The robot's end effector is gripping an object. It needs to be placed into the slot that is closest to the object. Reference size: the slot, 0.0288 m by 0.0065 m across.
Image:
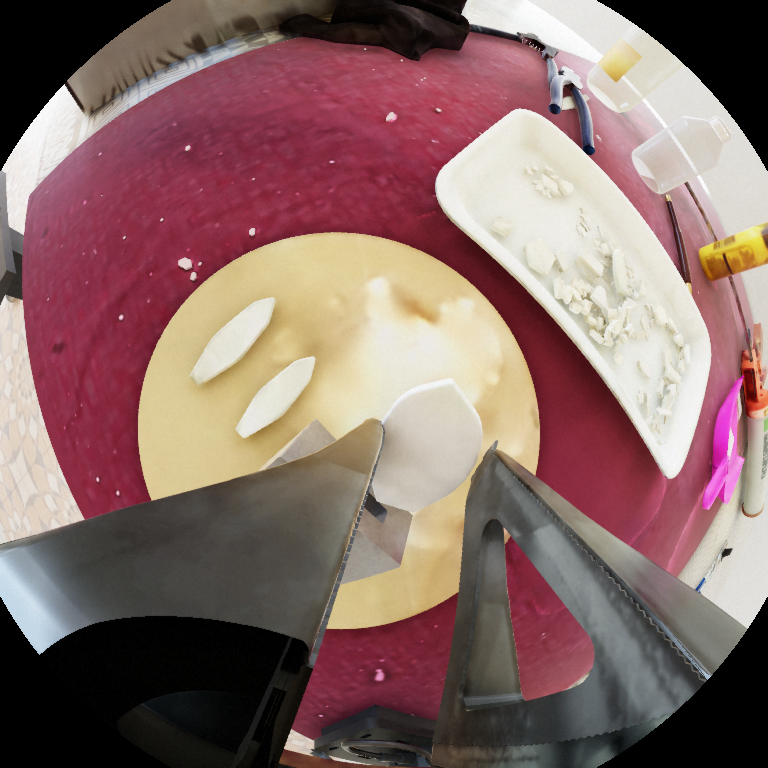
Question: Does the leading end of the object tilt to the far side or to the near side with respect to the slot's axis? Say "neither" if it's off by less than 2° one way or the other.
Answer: Far side
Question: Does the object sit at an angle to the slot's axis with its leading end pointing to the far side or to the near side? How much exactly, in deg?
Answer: 14° to the far side
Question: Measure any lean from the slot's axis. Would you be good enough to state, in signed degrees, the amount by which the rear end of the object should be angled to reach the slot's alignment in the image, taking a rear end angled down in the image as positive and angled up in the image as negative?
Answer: +24°
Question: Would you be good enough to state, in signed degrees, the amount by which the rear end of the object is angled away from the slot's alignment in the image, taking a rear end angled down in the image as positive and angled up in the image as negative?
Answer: -24°
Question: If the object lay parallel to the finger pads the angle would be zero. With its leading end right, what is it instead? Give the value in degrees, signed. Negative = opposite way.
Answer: -3
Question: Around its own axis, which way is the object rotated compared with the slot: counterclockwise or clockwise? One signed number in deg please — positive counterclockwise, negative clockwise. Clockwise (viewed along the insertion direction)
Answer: +2
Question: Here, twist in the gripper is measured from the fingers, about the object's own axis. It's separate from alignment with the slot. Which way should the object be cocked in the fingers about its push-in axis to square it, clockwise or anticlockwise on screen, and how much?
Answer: anticlockwise, 5°
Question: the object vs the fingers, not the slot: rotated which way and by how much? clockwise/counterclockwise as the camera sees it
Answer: clockwise, 5°
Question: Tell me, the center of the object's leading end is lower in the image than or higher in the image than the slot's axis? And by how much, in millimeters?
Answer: 10 mm lower
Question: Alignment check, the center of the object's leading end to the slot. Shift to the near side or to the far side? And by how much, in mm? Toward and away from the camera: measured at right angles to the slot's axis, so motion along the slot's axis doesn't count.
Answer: 3 mm to the near side
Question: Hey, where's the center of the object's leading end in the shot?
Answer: (394, 504)
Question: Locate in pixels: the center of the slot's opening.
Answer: (353, 487)
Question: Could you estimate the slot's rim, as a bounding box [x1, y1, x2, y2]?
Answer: [314, 447, 388, 524]
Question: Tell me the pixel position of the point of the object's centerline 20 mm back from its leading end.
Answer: (421, 455)
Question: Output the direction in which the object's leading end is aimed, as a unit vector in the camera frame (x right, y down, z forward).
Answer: [-0.32, 0.85, 0.42]
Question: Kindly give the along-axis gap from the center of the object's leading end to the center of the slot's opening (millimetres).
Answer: 7
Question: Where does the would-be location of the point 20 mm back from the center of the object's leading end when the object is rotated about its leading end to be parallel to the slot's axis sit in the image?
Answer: (450, 473)
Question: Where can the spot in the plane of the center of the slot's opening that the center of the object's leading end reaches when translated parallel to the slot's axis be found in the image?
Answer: (376, 513)
